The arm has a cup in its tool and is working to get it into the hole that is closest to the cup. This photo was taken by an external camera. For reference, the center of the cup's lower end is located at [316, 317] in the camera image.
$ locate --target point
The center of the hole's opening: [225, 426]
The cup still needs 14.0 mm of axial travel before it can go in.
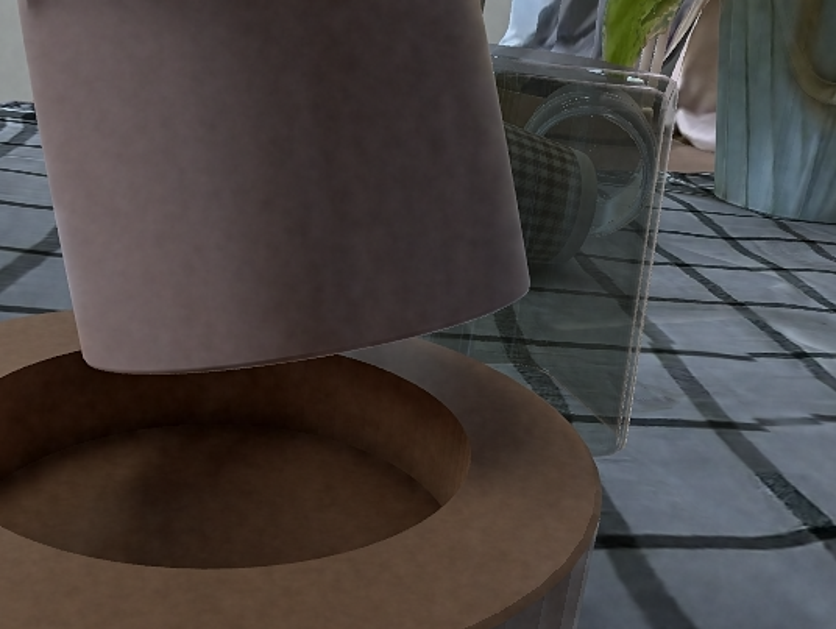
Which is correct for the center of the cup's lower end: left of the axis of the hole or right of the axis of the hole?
Right
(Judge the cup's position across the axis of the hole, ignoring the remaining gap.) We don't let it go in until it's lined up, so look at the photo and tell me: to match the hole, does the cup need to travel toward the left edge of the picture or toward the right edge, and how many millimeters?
Toward the left edge, 13.6 mm
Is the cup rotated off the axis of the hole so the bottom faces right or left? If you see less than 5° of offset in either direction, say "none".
Right
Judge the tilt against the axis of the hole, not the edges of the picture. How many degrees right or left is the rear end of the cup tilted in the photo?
14° left.
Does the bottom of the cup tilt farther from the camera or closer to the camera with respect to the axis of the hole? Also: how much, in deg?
11° closer
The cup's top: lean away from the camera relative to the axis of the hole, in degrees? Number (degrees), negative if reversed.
+11
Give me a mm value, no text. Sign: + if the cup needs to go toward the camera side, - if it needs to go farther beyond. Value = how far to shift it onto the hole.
16.1
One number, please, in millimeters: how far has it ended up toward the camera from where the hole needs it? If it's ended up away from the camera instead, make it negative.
-16.1 mm
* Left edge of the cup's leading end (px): [88, 354]
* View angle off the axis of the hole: 64°
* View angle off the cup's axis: 81°
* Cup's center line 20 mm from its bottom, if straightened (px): [324, 203]
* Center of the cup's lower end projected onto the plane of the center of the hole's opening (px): [310, 390]
